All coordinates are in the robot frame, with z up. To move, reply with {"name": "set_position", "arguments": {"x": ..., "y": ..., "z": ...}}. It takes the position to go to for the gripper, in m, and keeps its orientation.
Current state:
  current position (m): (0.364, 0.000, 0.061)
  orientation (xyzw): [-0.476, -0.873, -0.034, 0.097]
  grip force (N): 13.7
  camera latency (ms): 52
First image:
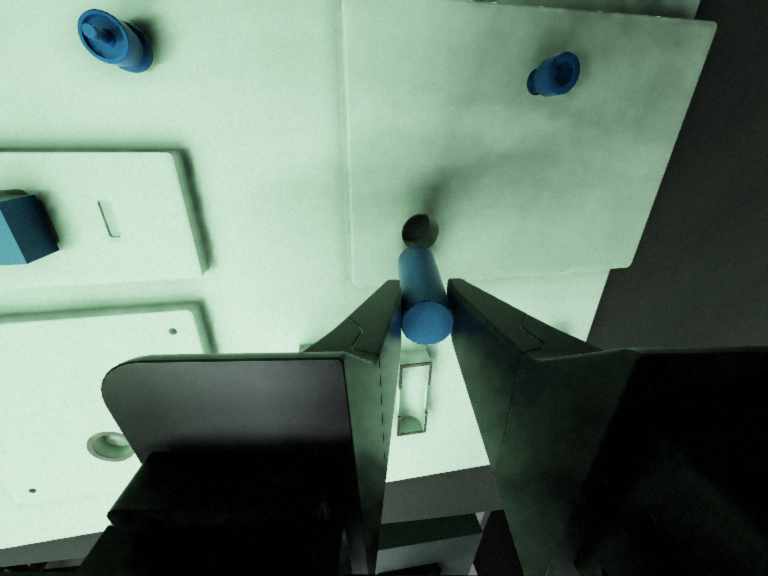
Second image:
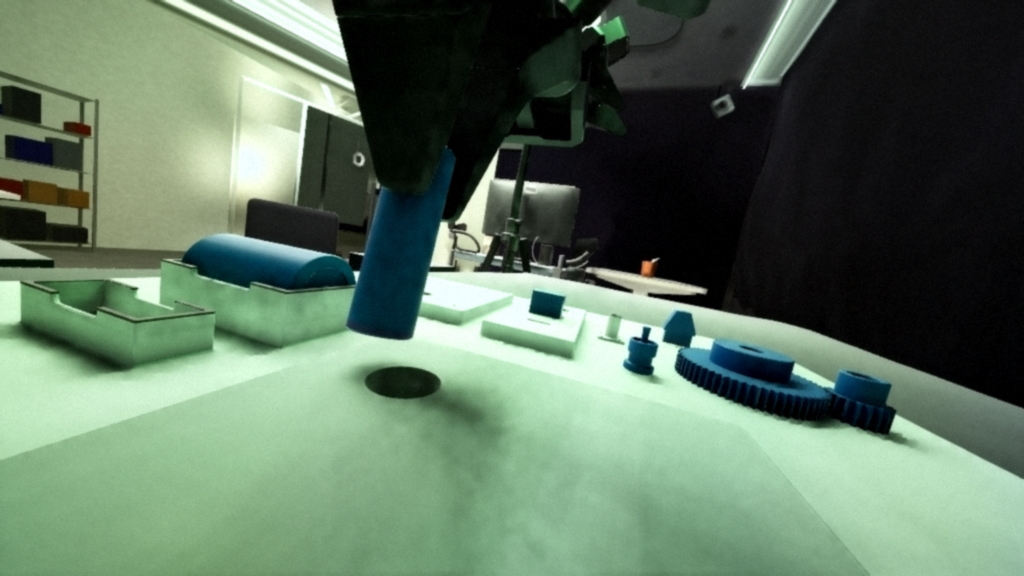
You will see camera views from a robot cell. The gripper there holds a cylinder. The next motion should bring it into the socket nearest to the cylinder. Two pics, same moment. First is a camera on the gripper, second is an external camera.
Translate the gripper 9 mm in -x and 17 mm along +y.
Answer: {"name": "set_position", "arguments": {"x": 0.355, "y": 0.017, "z": 0.061}}
